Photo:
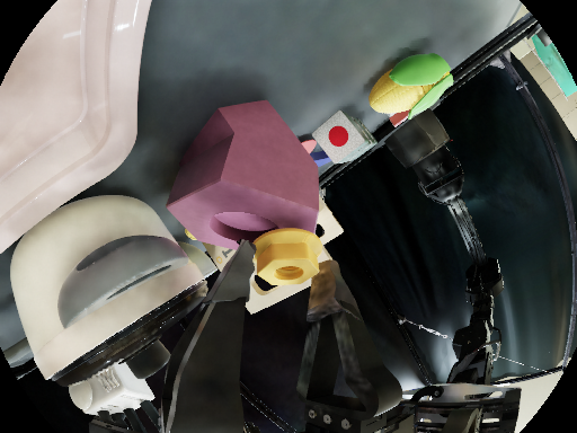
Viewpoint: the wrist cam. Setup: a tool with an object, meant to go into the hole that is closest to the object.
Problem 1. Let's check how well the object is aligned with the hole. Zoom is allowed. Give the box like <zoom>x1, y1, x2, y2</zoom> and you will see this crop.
<zoom>160, 130, 400, 370</zoom>
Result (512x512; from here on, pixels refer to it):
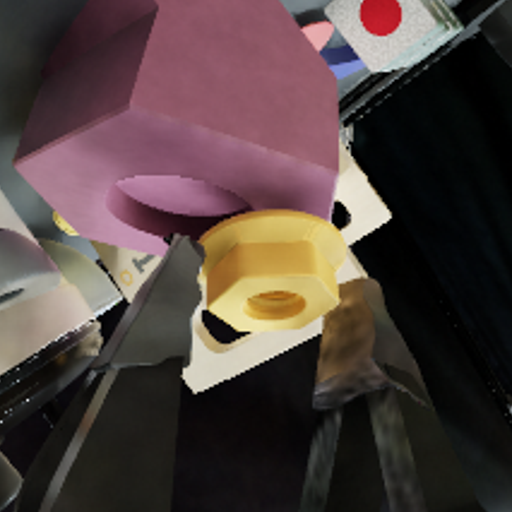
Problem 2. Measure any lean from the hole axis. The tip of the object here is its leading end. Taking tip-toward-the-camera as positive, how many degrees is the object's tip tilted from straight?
-14.8 degrees
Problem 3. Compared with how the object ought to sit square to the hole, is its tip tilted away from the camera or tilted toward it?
Away from the camera
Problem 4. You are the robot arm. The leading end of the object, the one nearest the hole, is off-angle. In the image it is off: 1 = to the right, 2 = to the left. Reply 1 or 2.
2
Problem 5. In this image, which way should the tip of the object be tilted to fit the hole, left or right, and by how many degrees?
Right, 5.3 degrees
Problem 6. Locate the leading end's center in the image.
(269, 256)
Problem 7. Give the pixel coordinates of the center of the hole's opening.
(179, 213)
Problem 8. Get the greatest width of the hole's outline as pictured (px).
154
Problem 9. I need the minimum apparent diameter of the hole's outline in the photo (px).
63
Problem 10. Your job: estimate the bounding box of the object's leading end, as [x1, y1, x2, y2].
[193, 208, 345, 293]
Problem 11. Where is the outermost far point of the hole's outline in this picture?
(182, 241)
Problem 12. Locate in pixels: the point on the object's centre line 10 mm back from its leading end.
(273, 295)
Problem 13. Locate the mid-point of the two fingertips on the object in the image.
(275, 257)
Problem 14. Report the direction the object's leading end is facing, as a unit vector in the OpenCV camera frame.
[-0.08, -0.74, 0.67]
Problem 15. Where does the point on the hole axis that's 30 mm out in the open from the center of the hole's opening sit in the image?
(162, 340)
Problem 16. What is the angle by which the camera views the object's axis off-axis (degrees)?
56.6
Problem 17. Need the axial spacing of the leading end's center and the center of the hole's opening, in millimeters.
9
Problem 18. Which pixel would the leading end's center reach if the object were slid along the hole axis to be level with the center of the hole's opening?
(271, 221)
